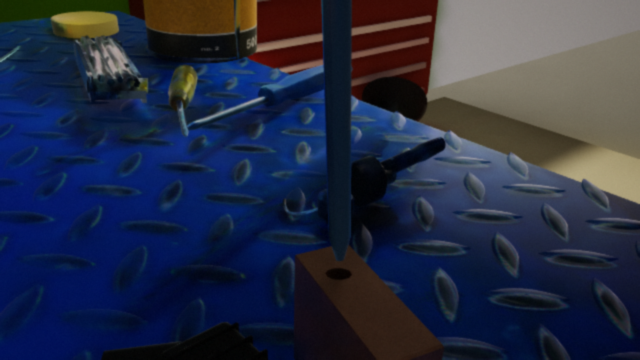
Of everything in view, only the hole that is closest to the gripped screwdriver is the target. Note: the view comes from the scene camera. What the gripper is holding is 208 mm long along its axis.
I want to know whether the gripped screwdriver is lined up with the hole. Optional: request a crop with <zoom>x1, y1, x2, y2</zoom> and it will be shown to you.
<zoom>260, 170, 400, 310</zoom>
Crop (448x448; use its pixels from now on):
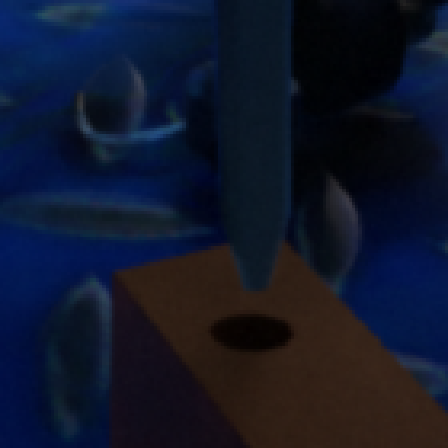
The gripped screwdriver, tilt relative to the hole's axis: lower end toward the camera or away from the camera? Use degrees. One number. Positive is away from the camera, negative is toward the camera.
11
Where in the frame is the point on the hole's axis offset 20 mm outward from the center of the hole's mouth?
(262, 135)
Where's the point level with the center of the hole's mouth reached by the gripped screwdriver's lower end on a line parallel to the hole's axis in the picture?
(254, 332)
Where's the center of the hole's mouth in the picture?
(251, 332)
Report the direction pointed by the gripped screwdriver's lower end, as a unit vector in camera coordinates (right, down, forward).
[0.05, 0.79, 0.61]
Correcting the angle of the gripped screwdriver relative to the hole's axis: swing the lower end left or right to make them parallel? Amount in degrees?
Left, 4°
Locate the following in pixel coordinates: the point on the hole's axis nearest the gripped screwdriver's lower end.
(254, 285)
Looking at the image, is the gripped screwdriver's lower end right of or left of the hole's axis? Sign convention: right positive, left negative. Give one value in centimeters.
0.02
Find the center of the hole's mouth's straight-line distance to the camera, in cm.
16.5 cm
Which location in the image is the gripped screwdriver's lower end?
(256, 285)
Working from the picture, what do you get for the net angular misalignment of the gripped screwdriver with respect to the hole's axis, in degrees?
12°
